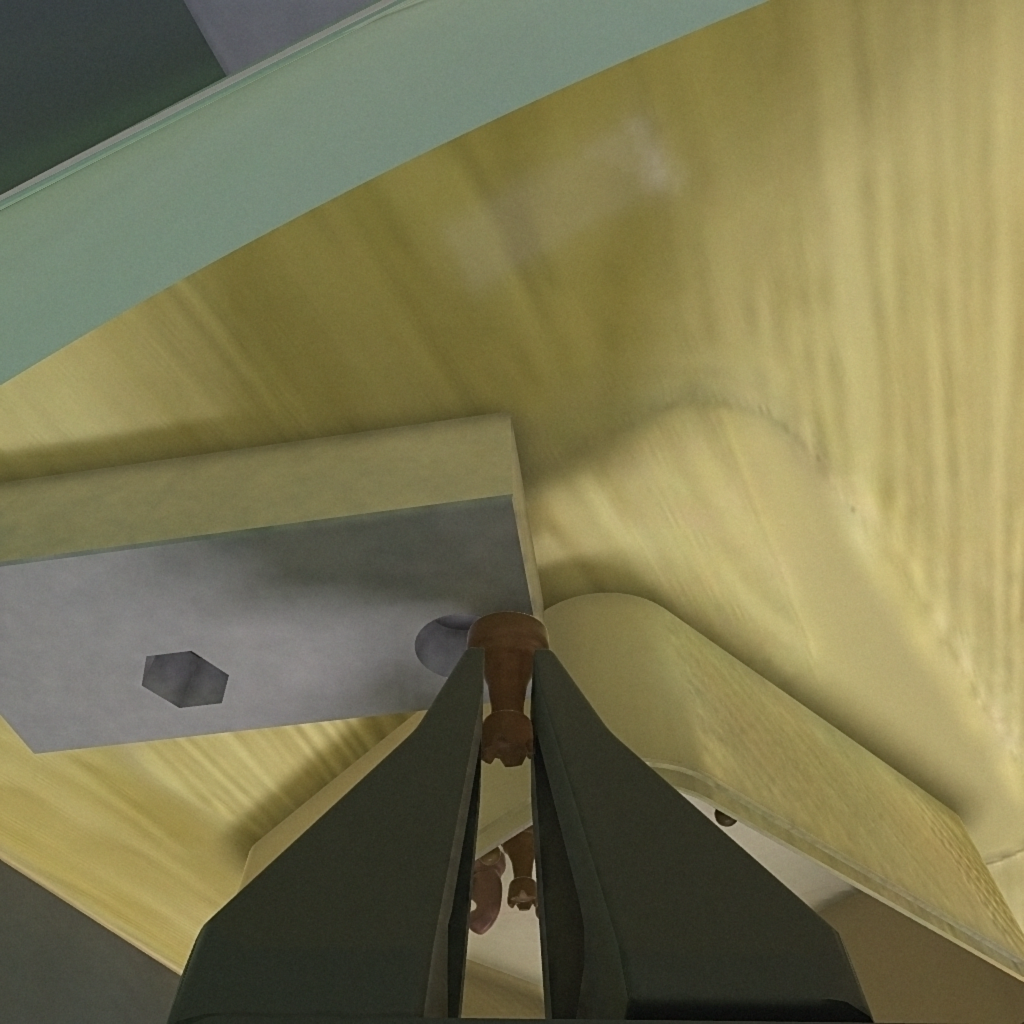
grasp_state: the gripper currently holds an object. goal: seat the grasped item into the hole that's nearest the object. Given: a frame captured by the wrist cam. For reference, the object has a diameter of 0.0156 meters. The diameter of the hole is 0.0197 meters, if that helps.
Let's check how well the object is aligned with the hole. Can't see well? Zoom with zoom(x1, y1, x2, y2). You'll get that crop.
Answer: zoom(350, 450, 690, 790)
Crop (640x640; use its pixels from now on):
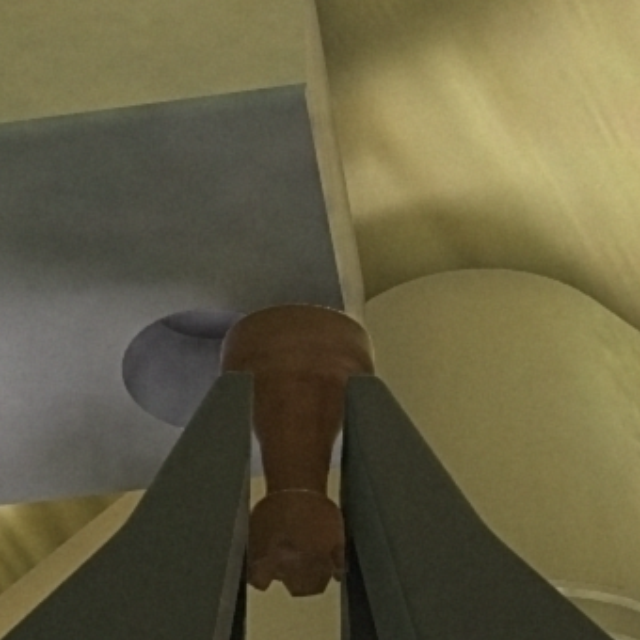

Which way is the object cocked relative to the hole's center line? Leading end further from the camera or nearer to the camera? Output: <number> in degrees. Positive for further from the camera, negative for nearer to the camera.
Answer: -9

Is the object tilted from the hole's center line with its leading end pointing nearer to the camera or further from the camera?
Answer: Nearer

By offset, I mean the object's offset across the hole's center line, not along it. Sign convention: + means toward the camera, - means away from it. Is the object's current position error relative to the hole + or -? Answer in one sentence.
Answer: The error is +.

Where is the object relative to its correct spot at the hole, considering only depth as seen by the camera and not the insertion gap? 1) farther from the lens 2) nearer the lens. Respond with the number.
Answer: 2

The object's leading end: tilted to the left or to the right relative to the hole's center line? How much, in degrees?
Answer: 1° right

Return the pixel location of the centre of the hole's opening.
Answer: (210, 372)

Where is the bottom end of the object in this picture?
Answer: (297, 347)

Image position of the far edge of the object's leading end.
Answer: (295, 389)

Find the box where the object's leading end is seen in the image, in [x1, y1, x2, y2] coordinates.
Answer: [221, 301, 373, 389]

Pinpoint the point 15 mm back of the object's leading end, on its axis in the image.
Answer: (296, 478)

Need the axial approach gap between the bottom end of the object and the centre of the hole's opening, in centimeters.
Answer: 0.80

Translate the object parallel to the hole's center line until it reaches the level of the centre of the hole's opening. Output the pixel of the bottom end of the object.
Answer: (296, 292)

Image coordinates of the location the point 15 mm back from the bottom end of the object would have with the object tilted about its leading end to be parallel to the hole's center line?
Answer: (299, 463)
